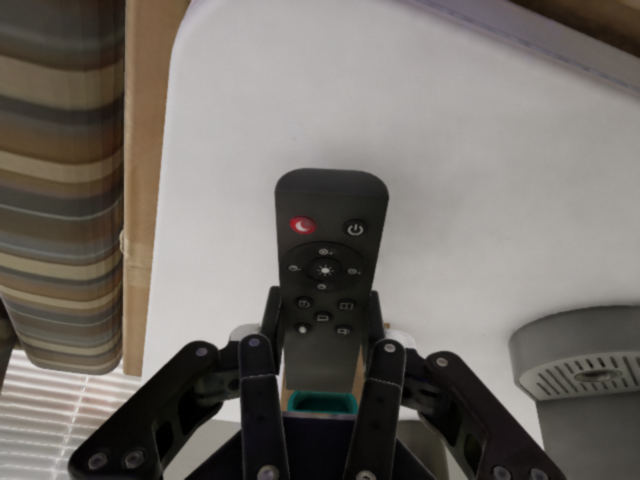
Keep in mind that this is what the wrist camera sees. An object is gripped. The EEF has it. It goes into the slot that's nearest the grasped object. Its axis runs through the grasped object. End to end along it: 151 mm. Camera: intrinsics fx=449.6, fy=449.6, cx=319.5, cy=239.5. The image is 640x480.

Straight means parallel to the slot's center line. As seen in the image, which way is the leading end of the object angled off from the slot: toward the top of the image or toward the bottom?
bottom

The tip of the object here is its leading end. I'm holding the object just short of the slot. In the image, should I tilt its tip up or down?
Up

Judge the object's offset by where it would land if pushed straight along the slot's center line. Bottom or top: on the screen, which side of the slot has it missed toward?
top

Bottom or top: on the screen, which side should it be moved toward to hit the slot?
bottom

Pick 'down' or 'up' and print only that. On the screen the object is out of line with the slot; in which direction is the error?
up

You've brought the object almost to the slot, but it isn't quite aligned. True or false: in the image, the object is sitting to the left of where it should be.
True

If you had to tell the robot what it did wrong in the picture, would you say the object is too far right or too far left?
I'd say it's too far left.

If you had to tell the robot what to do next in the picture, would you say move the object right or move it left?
I'd say move it right.
